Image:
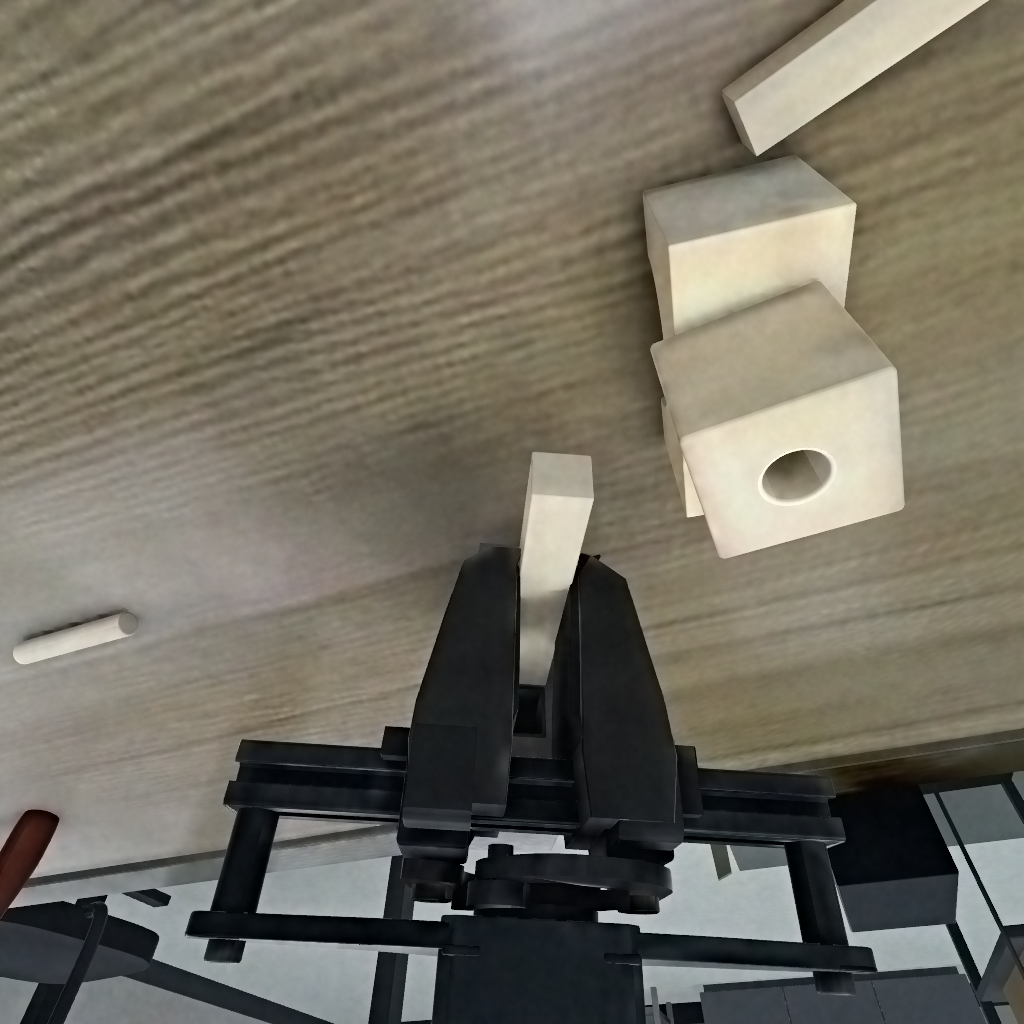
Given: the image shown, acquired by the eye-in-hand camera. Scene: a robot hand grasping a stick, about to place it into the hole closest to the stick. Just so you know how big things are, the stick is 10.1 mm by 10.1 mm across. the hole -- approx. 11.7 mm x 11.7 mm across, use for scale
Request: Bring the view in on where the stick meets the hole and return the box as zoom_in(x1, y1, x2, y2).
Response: zoom_in(370, 540, 630, 800)
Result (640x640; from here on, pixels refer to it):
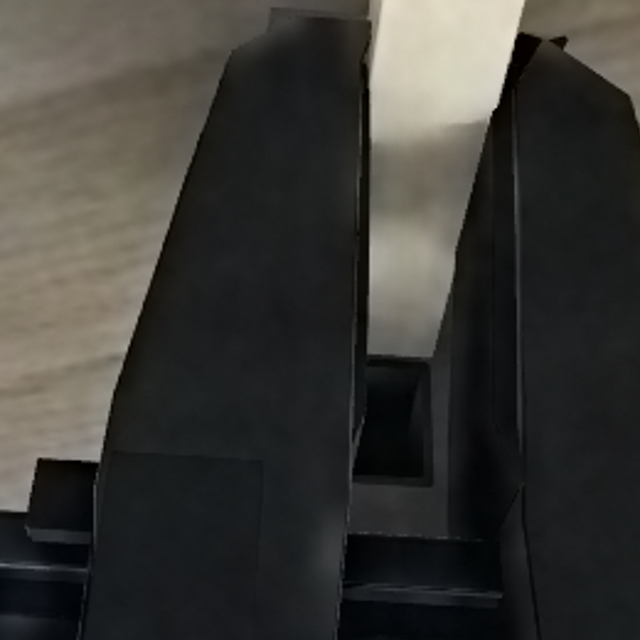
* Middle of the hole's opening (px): (363, 418)
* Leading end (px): (382, 308)
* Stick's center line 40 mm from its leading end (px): (425, 83)
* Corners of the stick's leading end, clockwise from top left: (334, 259), (432, 266), (432, 359), (330, 352)
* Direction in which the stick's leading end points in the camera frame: [-0.07, 0.64, 0.77]
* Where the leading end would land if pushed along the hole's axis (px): (377, 335)

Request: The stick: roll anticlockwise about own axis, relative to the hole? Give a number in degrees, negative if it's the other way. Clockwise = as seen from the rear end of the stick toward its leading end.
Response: -1

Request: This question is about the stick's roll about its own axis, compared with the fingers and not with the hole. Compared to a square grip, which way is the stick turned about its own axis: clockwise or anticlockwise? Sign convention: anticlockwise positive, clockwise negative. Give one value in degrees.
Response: 0

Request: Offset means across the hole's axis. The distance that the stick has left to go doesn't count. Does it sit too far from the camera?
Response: Yes.

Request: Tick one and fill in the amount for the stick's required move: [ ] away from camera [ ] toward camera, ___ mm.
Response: Toward camera, 10 mm

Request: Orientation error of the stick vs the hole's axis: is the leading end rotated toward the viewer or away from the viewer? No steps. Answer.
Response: Away

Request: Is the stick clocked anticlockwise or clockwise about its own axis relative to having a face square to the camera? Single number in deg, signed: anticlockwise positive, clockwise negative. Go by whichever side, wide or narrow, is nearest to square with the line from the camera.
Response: +9
